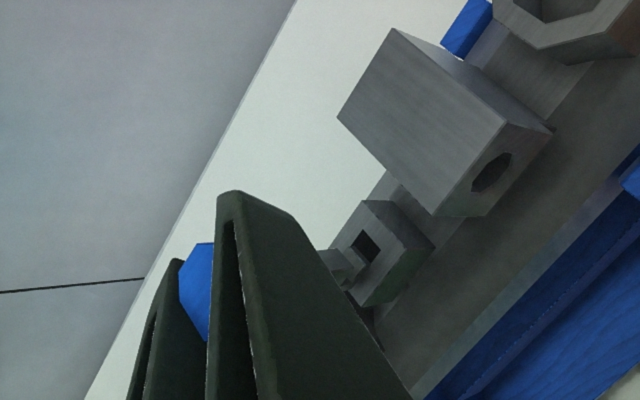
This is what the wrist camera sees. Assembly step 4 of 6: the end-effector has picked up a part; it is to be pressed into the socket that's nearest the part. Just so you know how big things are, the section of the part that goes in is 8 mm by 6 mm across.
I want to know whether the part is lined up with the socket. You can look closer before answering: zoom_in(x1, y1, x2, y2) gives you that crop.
zoom_in(280, 190, 420, 330)
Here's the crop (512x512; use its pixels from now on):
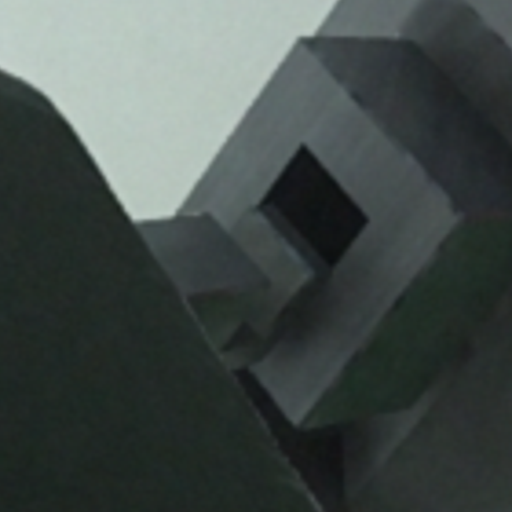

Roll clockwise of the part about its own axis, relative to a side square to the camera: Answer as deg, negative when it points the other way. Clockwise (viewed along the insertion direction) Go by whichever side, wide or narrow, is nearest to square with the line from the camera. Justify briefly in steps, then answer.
Across its leading end, its midline runs from [234, 247] to [298, 319]
Square to the camera, that would run from [257, 233] to [275, 333]
So it's rolled about 36° anticlockwise
Answer: -36

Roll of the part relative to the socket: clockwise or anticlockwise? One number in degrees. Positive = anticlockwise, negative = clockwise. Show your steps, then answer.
Across its leading end, its midline runs from [234, 247] to [298, 319]
Matched to the socket, that would run from [234, 248] to [298, 319]
So it's rolled about 0°
Answer: 0

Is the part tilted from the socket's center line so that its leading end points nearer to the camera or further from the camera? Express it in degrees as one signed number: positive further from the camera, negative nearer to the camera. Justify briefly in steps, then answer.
If it were straight, the part would be seen about 39° from end-on
It's seen about 33° from end-on
Its back end leans 39 - 33 = 6° nearer to the camera, so its leading end points further from the camera
Answer: 6

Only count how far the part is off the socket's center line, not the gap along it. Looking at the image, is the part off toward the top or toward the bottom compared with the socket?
It's off toward the bottom of the image.

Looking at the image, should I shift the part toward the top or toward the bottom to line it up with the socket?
Shift it toward the top of the image.

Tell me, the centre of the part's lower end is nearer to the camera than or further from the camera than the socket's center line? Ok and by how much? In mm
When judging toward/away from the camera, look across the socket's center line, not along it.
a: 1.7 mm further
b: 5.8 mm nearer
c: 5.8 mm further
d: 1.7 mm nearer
a

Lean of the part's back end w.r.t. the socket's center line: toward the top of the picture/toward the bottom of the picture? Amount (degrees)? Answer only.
2 degrees down

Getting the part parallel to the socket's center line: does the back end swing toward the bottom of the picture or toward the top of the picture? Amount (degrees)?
2 degrees up

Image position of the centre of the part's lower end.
[266, 283]

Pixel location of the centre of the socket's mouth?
[297, 232]

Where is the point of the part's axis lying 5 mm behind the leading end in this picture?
[220, 291]

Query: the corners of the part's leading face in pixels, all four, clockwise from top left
[272, 200], [337, 271], [260, 365], [198, 294]

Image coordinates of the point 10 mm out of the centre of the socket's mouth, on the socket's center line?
[187, 241]

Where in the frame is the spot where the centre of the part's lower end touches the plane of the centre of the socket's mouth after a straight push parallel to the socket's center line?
[280, 281]

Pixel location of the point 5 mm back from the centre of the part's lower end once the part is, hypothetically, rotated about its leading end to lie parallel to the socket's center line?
[212, 289]

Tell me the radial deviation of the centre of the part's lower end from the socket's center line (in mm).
3.3
